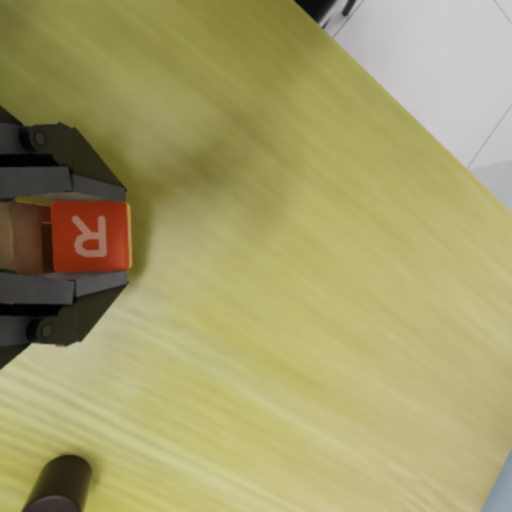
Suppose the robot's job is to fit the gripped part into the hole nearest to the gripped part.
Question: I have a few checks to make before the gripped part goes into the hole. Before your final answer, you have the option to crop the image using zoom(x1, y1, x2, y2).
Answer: zoom(0, 150, 210, 360)
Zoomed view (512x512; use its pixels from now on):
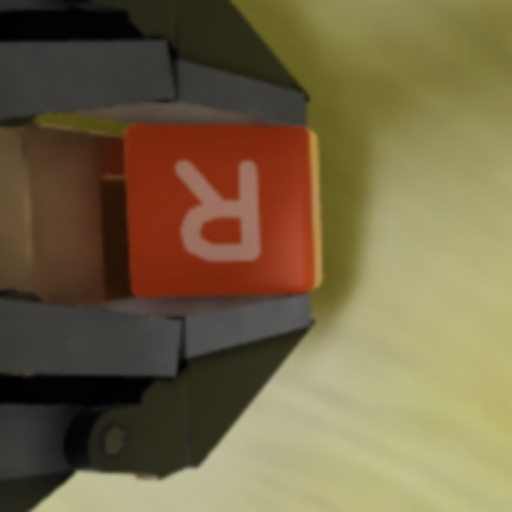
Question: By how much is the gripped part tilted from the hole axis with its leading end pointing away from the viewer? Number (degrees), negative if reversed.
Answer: -12
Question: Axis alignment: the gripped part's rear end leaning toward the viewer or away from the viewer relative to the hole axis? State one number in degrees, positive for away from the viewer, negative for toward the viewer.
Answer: 12
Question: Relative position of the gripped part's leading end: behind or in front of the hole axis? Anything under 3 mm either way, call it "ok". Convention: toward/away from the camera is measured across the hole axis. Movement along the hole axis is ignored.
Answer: ok
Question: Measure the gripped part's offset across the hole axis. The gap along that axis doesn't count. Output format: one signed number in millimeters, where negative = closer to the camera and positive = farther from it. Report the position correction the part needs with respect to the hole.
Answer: 1.9
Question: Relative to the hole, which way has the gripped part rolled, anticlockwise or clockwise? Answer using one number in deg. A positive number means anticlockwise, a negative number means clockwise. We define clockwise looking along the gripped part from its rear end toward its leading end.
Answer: 0
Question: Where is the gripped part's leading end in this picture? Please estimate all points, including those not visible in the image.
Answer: [137, 211]
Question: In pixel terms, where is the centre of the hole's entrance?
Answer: [128, 263]
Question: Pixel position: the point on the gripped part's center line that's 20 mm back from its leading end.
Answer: [254, 210]
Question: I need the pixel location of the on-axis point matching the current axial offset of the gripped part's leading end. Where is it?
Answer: [144, 263]
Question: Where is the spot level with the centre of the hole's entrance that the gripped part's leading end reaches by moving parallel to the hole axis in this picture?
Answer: [121, 211]
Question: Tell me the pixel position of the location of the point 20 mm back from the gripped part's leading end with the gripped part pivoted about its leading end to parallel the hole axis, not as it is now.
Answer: [247, 210]
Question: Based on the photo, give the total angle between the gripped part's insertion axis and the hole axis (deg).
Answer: 12
